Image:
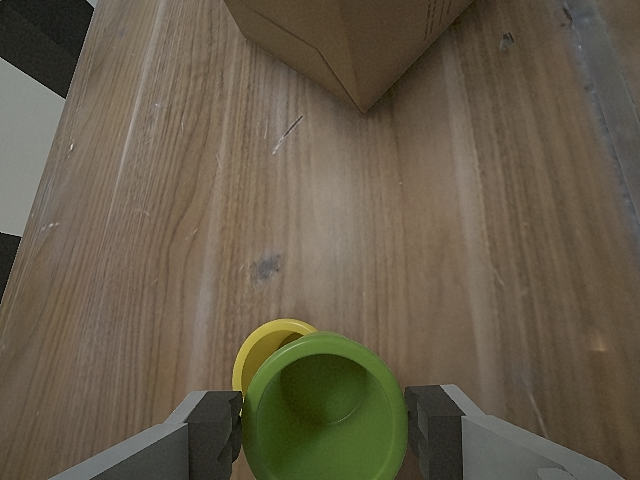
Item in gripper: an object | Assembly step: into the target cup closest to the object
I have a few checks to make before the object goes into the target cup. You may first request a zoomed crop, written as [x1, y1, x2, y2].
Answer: [140, 130, 490, 480]
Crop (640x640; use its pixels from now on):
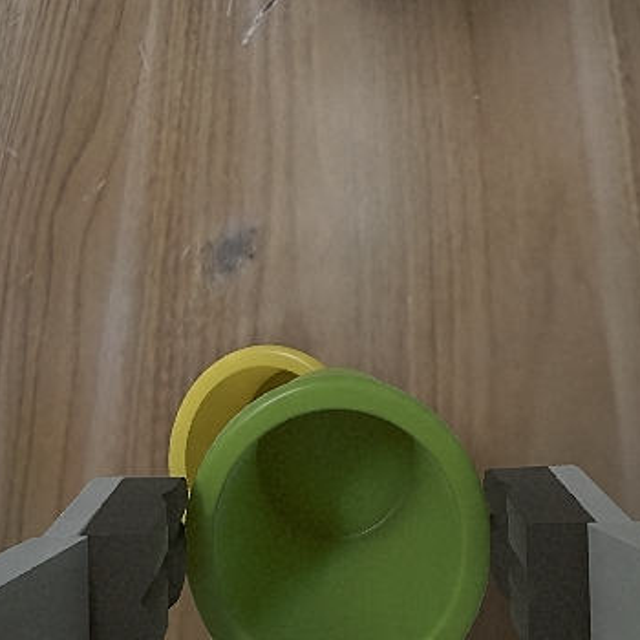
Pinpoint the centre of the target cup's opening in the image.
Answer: (261,457)
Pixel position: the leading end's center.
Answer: (335,451)
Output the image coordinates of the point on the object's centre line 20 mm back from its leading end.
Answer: (336,492)
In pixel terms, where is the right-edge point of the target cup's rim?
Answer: (345,462)
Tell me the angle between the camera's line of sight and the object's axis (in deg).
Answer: 20.8
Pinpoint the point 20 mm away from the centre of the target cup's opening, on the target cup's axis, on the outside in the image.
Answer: (226,478)
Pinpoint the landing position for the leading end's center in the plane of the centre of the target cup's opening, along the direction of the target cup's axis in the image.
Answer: (341,446)
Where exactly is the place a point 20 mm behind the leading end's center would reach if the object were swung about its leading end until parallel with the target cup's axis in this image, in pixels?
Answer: (311,474)
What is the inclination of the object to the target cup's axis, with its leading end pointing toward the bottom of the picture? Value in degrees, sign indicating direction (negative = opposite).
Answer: -8.7
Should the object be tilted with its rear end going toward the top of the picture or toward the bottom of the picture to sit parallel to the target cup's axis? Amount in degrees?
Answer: 8.7 degrees up
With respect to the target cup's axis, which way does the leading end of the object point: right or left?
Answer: Left
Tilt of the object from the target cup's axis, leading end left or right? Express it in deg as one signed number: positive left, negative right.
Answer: 14.2
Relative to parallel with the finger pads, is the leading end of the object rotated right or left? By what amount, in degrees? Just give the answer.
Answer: 0.9 degrees right
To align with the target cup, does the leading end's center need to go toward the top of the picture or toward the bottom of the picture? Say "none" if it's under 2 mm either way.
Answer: Down
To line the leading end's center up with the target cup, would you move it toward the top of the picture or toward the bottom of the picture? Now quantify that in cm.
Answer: 0.36 cm down
